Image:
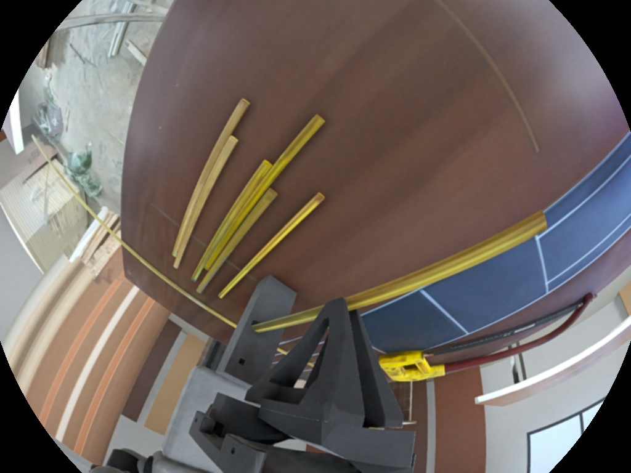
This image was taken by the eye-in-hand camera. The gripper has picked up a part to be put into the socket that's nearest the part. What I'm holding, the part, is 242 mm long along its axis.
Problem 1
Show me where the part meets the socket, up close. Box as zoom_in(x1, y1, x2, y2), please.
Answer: zoom_in(200, 300, 300, 400)
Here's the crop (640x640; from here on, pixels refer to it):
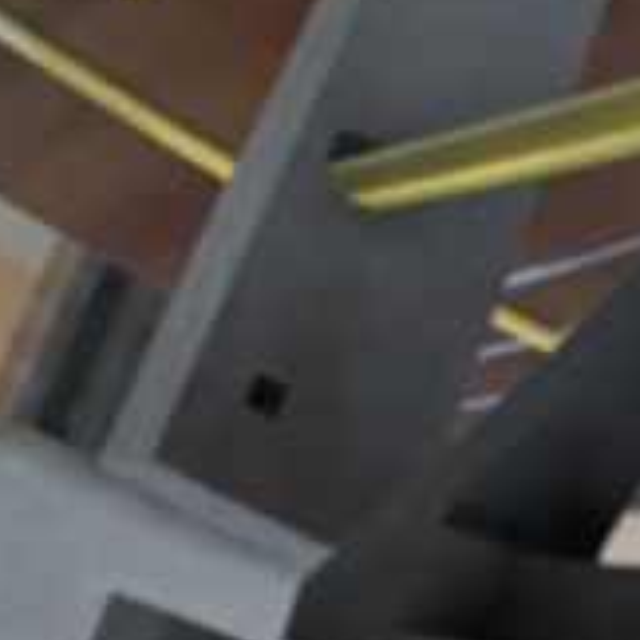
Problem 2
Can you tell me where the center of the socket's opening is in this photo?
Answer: (366, 161)
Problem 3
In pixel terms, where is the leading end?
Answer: (355, 186)
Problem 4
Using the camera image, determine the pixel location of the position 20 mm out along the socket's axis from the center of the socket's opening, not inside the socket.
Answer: (423, 133)
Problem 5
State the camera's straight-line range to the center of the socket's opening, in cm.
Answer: 24.6 cm
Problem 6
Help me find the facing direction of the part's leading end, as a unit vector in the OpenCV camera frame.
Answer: [-0.65, 0.42, 0.63]
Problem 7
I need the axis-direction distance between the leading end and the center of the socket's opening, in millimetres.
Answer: 1.6 mm
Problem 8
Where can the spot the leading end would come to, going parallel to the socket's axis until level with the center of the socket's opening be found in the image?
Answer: (351, 188)
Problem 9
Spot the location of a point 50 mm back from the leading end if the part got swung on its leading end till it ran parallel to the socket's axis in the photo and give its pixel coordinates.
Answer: (516, 109)
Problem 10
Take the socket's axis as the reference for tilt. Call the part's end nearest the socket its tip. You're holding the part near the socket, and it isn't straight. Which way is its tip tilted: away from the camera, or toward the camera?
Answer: away
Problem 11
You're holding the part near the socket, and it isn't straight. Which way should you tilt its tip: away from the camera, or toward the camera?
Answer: toward
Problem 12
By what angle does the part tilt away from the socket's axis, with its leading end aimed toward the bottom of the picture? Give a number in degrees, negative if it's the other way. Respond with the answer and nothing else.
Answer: -6
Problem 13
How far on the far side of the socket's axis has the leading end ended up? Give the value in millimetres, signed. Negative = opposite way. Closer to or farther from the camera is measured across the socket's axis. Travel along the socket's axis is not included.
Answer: -4.8
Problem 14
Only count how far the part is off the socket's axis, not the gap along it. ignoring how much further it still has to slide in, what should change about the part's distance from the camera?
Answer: make it farther
